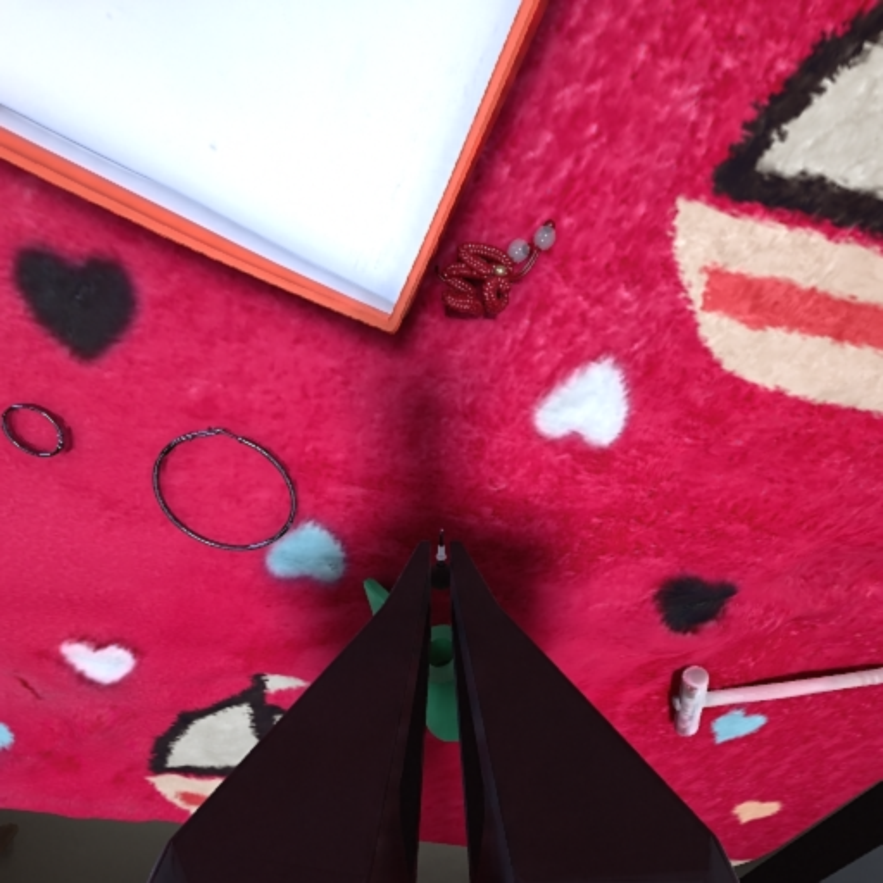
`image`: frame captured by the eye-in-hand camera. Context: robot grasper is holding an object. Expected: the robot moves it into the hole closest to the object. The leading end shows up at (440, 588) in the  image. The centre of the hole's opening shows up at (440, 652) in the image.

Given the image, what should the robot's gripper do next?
Swing the object's rear end 12.0° left and 13.3° towards the camera, pivoting on its leading end. Move the object 4.1 mm left. Then guide it straight in.

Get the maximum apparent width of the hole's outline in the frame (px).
31

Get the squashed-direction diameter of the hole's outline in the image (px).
27

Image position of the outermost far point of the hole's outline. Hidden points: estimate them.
(437, 638)

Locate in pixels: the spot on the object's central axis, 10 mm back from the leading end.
(441, 555)

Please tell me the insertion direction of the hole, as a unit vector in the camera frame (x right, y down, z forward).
[0.15, 0.91, 0.40]

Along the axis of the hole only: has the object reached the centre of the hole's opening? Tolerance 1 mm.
no

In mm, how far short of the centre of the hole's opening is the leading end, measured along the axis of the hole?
25.8 mm

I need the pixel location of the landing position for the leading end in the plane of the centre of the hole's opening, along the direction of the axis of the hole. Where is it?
(452, 648)
